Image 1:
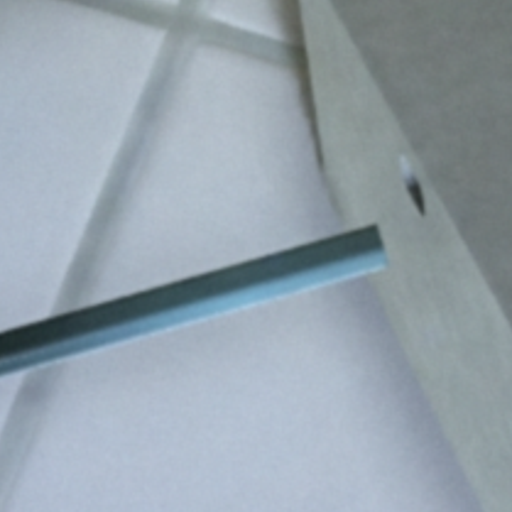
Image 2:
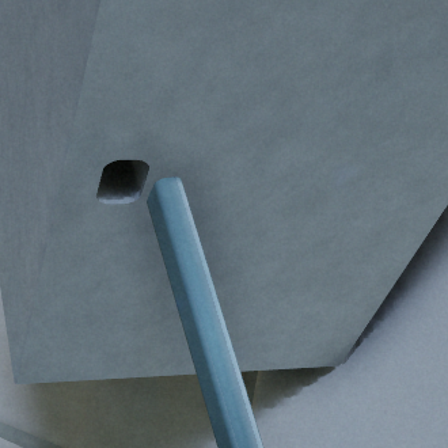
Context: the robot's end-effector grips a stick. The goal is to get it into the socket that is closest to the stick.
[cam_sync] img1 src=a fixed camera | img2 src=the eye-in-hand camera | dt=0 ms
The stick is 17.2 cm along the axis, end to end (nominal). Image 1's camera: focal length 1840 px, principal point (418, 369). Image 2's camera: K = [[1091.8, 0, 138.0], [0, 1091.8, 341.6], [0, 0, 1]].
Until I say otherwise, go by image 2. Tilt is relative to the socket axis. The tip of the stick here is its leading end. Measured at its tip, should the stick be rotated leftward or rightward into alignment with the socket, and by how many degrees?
Rightward, 2.2°
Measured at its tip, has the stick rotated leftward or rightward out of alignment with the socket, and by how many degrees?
Leftward, 2.2°
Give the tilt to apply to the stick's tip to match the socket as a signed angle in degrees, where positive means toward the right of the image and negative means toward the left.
+2.2°
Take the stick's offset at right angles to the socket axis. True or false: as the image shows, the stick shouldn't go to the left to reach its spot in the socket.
False
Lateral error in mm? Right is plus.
3.4 mm
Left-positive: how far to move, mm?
3.4 mm
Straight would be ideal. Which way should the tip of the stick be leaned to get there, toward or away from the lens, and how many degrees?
Away from the lens, 8.7°
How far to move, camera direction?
3.3 mm away from the camera.
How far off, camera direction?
3.3 mm too close to the camera.
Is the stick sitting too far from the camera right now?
No
